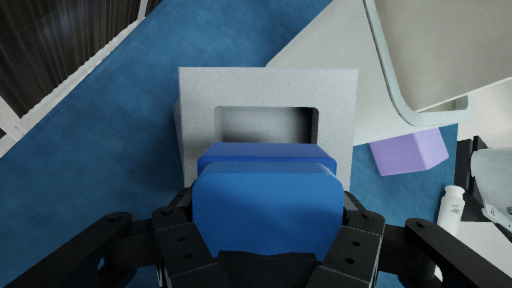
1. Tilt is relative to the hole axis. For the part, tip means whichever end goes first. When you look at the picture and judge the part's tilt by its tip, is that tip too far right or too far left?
The tip is too far left.

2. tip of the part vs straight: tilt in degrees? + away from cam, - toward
+2°

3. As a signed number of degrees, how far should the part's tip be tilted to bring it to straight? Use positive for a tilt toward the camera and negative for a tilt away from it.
+2°

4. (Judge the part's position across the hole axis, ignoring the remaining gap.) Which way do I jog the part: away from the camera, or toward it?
toward

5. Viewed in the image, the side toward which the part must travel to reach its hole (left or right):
Left
